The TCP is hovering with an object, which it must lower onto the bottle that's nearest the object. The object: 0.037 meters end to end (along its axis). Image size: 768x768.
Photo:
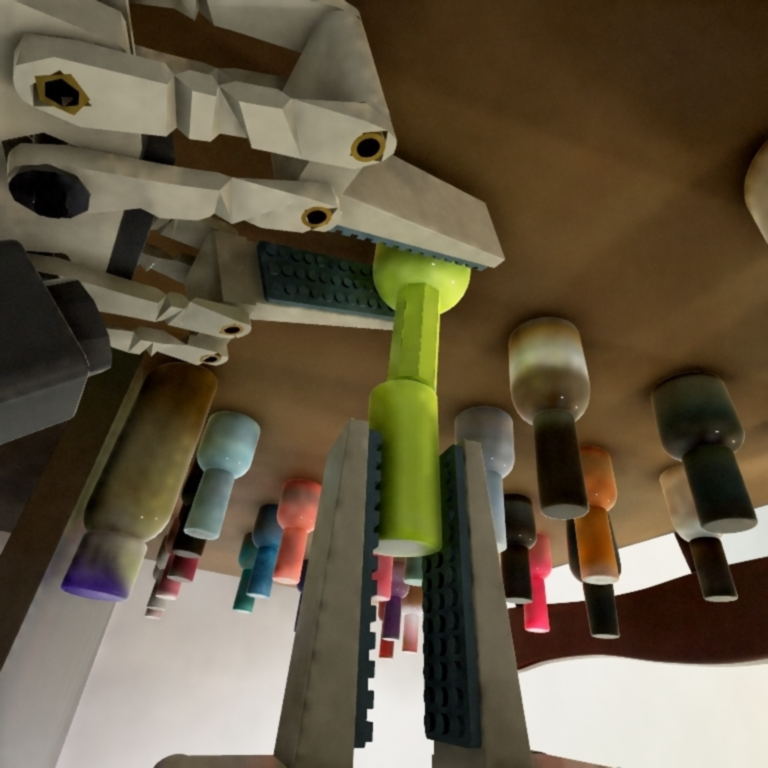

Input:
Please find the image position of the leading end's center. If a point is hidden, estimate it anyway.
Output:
x=403, y=396
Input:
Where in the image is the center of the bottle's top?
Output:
x=411, y=390
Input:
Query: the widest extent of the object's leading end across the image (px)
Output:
67
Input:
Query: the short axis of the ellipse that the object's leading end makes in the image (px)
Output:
34
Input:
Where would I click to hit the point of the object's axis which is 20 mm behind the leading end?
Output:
x=401, y=472
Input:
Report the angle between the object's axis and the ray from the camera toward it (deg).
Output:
60
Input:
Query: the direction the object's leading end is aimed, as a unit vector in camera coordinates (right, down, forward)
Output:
[0.04, -0.85, 0.52]
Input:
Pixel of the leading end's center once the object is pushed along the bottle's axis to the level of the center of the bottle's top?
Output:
x=404, y=385
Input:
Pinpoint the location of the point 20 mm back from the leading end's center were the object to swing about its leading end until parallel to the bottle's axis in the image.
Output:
x=396, y=470
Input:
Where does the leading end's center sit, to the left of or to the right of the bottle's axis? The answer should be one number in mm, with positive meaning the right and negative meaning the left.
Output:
-1.9
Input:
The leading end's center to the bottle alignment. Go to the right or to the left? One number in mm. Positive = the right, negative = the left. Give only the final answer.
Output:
1.9
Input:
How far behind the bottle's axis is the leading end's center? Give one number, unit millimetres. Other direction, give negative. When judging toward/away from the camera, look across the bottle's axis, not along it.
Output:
-1.6
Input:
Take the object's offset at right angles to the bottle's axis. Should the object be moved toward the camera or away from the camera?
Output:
away from the camera
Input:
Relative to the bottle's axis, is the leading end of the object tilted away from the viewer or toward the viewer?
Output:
toward
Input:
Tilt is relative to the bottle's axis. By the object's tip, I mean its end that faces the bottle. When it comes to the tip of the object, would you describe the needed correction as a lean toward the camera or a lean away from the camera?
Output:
Away
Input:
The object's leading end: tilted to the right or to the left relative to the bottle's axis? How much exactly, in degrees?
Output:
3 deg left
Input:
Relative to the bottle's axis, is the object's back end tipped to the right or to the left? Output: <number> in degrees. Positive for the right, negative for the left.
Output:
3
